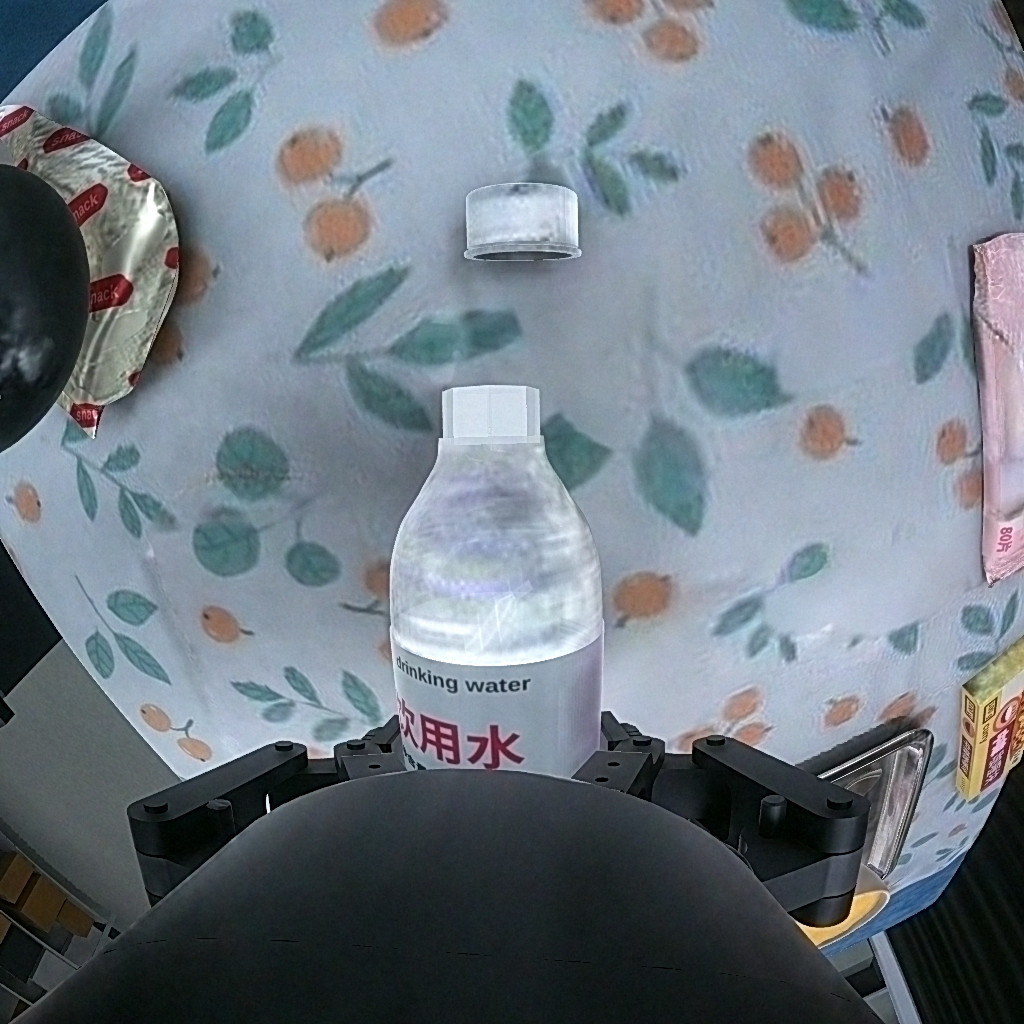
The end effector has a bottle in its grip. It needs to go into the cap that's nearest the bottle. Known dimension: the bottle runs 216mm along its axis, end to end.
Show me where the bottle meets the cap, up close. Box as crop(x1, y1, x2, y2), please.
crop(170, 90, 790, 710)
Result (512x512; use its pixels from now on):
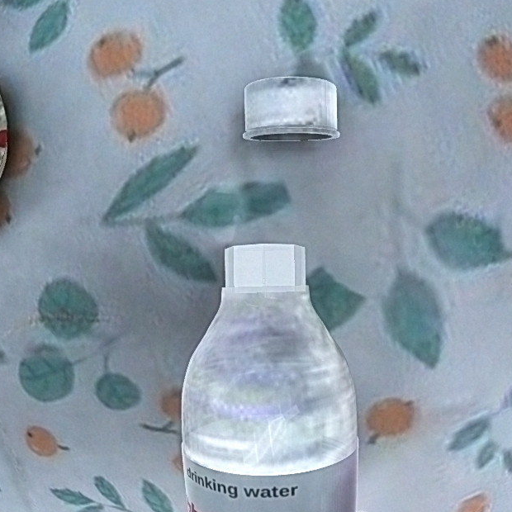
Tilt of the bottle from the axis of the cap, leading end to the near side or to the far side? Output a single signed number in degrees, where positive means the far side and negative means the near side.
14
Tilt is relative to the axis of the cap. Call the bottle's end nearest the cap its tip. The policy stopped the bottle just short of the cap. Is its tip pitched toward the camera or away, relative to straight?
Its tip is pitched away from the camera.
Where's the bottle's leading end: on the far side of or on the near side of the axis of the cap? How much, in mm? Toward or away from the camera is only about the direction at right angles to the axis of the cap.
Can't tell exactly from this view: probably between 13 mm to the near side and 1 mm to the far side. A closer look or another angle would help.
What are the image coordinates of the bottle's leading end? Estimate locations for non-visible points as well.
[264, 247]
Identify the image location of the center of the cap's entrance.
[291, 137]
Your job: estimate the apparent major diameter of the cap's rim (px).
81
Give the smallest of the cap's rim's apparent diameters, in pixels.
7
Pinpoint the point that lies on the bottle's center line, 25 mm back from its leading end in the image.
[266, 325]
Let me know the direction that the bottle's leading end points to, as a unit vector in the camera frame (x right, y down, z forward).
[-0.02, -0.99, -0.14]
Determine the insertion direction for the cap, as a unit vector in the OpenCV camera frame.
[-0.02, -0.93, -0.38]
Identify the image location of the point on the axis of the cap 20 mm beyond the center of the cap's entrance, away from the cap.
[292, 195]
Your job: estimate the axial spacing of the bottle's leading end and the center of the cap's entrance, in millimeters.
36
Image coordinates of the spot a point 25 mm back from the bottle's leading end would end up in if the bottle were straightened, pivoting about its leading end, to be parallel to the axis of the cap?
[267, 321]
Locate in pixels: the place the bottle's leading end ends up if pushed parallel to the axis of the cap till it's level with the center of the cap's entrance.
[261, 134]
